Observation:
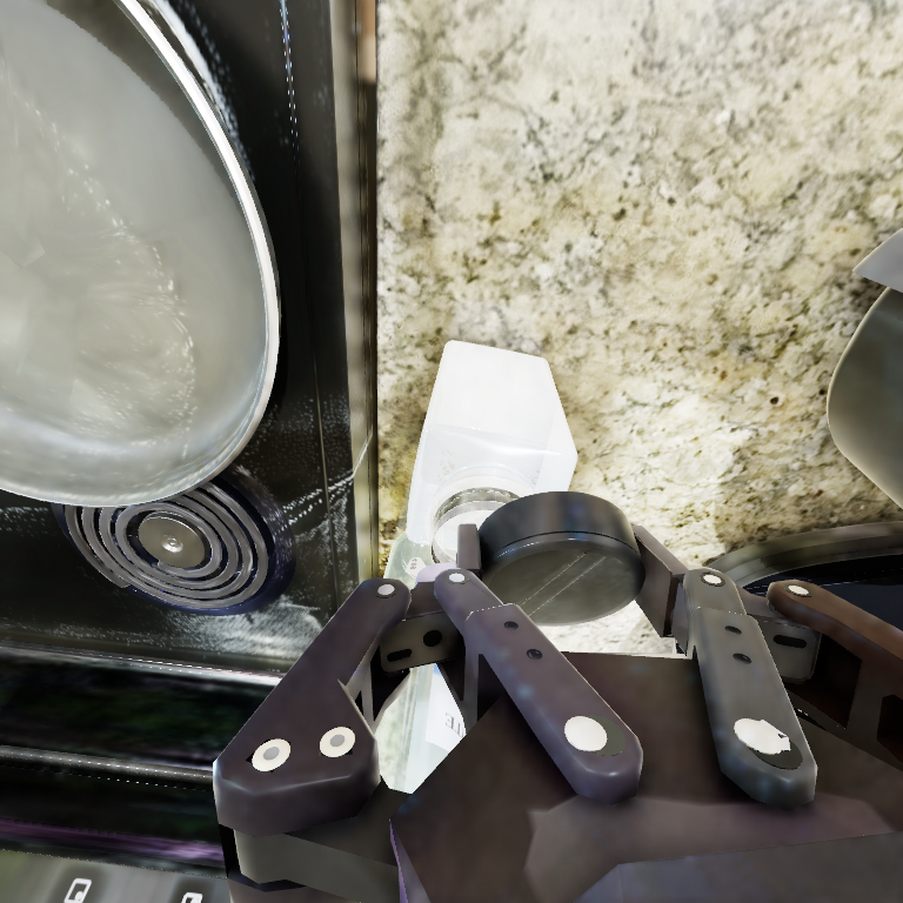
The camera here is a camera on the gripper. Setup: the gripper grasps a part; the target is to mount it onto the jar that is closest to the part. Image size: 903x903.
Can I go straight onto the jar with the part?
Not yet. Tilt the part's rear end 12° toward the camera, pivoting on its leading end. Shift the part 25.6 mm left and 20.4 mm away from the camera. Then guide it straight on.
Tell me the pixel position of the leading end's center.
(551, 540)
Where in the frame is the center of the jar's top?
(485, 552)
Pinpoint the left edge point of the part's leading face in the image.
(475, 545)
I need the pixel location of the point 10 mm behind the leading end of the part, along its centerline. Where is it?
(555, 565)
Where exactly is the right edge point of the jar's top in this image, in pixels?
(544, 550)
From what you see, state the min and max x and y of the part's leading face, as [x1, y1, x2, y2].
[475, 490, 630, 580]
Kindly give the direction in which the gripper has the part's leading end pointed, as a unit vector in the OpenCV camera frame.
[0.02, -0.69, 0.73]
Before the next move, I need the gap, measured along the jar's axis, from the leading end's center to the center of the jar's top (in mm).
16.6 mm
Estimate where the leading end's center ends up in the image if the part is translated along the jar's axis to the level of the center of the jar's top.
(546, 511)
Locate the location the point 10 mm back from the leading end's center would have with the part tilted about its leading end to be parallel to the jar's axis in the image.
(554, 561)
